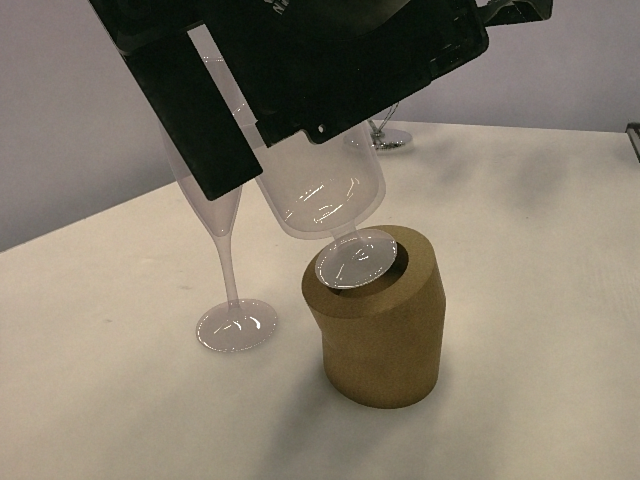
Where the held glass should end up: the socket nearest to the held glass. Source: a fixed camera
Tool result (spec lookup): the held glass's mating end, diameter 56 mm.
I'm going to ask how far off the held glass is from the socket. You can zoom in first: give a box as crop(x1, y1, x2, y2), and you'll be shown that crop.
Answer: crop(260, 70, 520, 330)
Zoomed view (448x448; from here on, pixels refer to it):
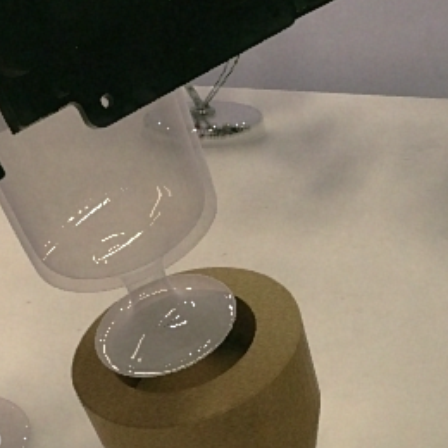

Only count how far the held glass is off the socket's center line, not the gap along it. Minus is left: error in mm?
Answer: -3.8 mm

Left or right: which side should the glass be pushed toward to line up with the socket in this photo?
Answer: right

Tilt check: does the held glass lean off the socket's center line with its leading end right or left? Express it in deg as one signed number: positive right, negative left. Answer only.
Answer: 1.3

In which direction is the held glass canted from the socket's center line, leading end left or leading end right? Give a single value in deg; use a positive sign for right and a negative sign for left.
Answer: 1.3

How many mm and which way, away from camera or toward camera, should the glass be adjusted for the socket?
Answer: 6.0 mm toward the camera.

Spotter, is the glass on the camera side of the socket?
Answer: No

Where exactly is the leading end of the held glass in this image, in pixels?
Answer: (165, 326)

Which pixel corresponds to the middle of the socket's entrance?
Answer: (180, 337)

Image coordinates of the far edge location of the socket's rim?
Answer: (164, 297)

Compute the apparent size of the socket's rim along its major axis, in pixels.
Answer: 153 px

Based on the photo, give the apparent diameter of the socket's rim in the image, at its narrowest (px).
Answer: 94 px

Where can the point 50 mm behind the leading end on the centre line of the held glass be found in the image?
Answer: (120, 219)

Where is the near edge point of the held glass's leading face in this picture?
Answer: (182, 371)

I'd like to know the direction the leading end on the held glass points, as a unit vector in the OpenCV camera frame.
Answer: [0.36, 0.77, 0.53]

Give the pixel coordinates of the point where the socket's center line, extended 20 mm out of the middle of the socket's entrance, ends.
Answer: (165, 296)

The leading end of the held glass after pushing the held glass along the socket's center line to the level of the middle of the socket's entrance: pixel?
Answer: (167, 332)

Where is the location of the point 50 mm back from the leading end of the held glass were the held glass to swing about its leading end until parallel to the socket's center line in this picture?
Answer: (123, 218)
